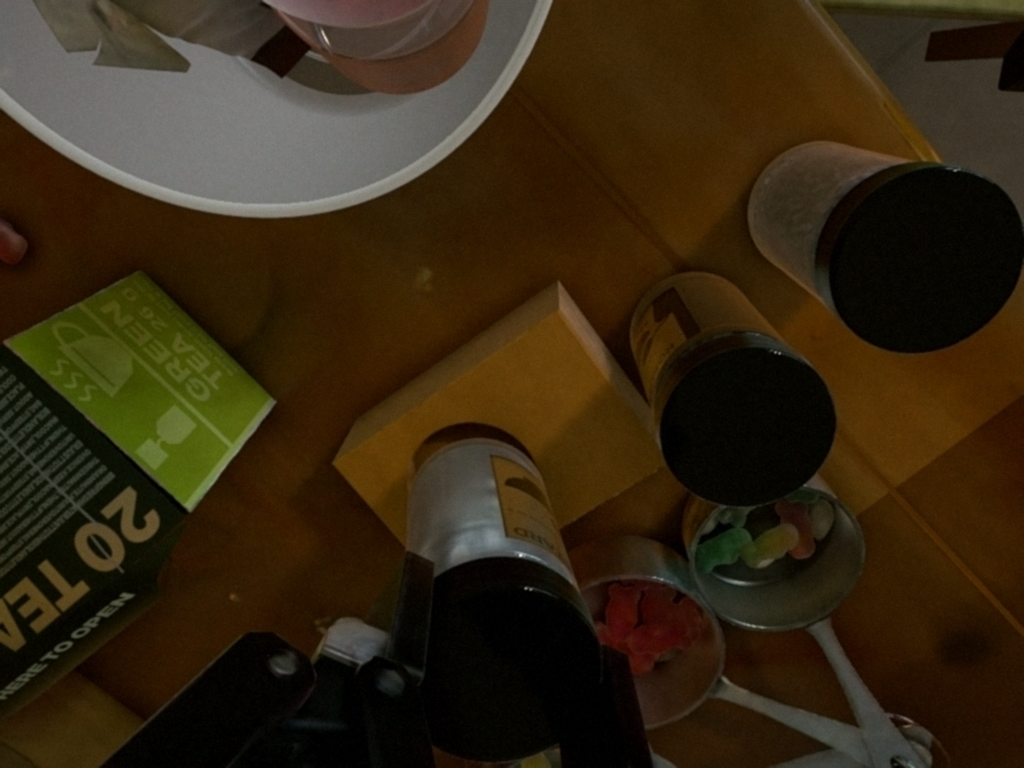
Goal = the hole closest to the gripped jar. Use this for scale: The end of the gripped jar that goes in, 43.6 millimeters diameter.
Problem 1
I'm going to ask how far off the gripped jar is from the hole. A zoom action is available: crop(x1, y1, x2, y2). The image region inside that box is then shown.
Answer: crop(200, 238, 730, 768)
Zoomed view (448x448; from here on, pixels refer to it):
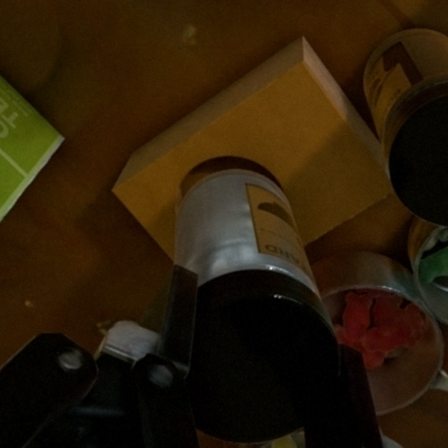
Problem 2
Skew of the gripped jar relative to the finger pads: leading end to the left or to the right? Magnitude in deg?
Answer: Left, 1 deg
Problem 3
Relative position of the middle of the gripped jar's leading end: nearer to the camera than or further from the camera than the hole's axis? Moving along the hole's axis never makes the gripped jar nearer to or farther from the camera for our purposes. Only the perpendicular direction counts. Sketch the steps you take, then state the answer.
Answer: Leading end at (234, 221), hole at (230, 207)
Gap along the axis ≈ 15.7 mm
Pushed straight in, it lands at (237, 202)
Its miss has a component of 5.9 px nearer to the camera
Scale that way ≈ 2.23 px/mm
Offset = 5.9 / 2.23 = 2.6 mm
Answer: Nearer
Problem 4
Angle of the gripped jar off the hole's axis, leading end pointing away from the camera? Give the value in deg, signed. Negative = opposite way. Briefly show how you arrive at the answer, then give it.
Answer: Leading end at (234, 221)
50 mm back along its center line: (243, 290)
If it were straight, that would be at (220, 300)
The difference has a component of 12.6 px nearer to the camera
At about 2.74 px/mm, that's 12.6 / 2.74 = 4.6 mm
Its back end leans asin(4.6 / 50) = 5° that way, so its leading end points further from the camera
Answer: +5
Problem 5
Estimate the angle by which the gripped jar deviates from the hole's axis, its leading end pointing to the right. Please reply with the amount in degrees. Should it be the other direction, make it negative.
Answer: -7
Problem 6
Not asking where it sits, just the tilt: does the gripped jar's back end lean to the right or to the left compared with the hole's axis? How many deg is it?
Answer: Right, 7 deg
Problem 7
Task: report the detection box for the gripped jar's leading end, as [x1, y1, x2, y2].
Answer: [176, 168, 290, 272]
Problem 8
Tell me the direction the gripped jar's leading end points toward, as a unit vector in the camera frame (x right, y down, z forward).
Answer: [-0.10, -0.29, 0.95]
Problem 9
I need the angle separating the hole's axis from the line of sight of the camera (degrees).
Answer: 28 deg
